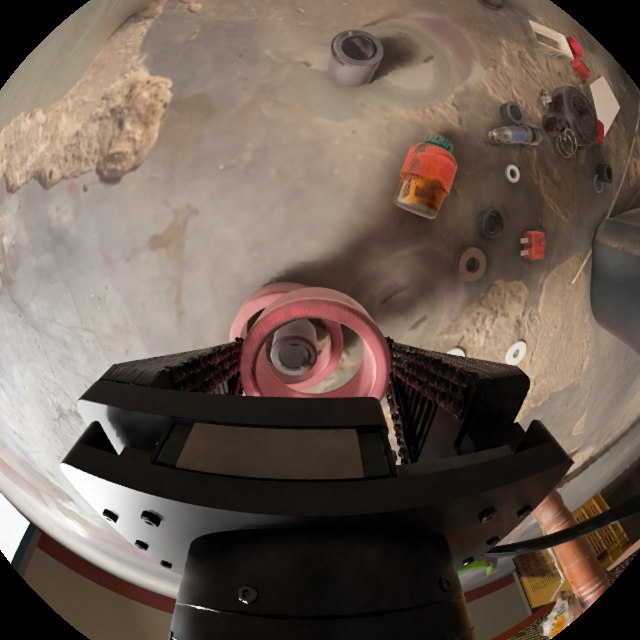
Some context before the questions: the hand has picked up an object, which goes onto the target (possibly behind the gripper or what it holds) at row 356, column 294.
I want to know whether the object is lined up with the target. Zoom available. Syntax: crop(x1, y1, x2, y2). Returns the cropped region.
crop(180, 240, 380, 440)
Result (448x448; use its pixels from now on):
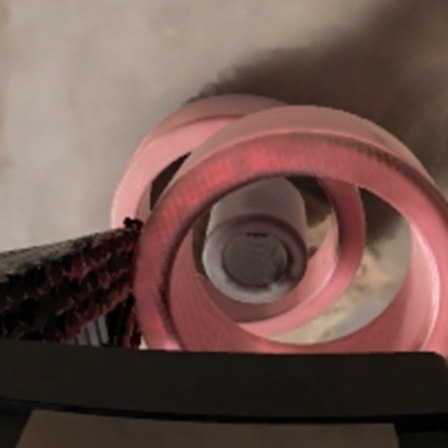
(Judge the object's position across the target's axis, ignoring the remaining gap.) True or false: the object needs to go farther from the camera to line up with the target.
True
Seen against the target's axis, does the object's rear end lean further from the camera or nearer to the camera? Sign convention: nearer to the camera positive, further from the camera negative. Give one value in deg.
7
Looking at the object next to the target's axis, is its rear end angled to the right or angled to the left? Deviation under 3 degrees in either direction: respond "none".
none
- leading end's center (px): (301, 248)
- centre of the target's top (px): (255, 261)
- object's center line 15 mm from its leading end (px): (302, 275)
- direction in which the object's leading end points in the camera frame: [-0.03, -0.29, 0.96]
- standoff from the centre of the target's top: 9.7 mm
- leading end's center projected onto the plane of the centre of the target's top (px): (300, 229)
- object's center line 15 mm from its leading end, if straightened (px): (303, 282)
